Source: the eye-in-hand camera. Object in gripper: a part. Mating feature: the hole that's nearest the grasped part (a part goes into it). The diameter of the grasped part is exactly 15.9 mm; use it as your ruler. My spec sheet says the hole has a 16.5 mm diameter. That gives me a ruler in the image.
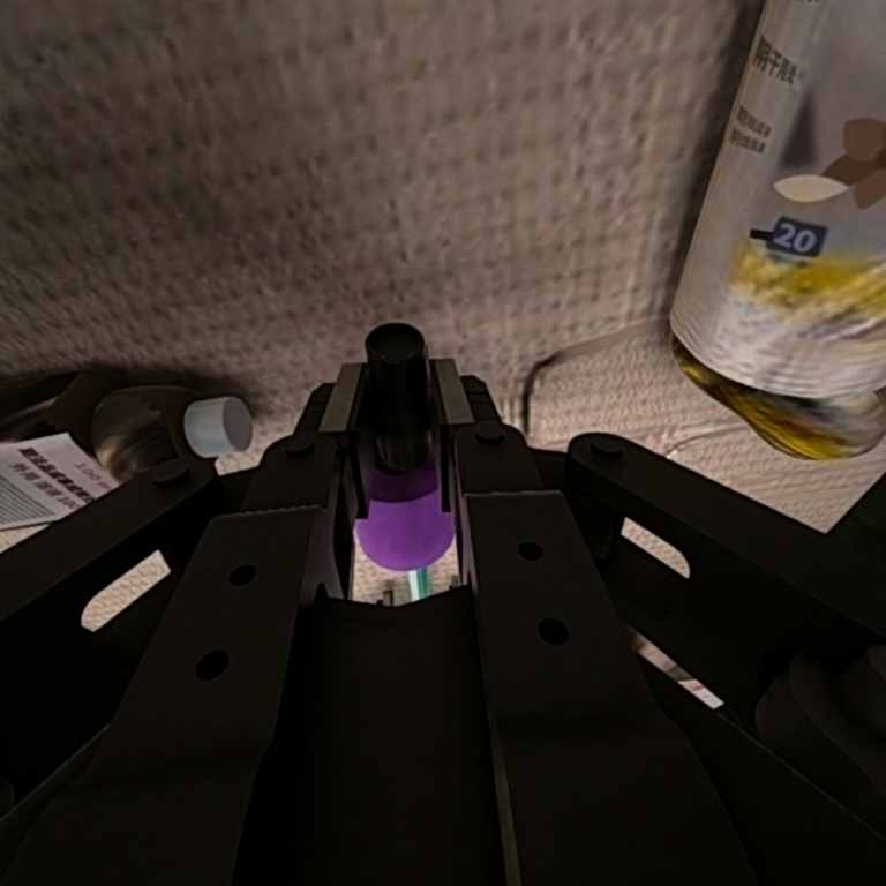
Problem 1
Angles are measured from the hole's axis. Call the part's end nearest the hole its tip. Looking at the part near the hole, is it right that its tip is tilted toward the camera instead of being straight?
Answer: No
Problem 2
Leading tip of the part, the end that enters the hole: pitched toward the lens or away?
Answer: Away
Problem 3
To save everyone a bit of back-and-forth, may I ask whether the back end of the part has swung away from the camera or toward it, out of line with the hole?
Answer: Toward
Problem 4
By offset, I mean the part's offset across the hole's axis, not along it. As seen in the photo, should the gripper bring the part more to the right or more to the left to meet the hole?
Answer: It should bring it more to the left.
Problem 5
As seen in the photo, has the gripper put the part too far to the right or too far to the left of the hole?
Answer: It has put it too far to the right.
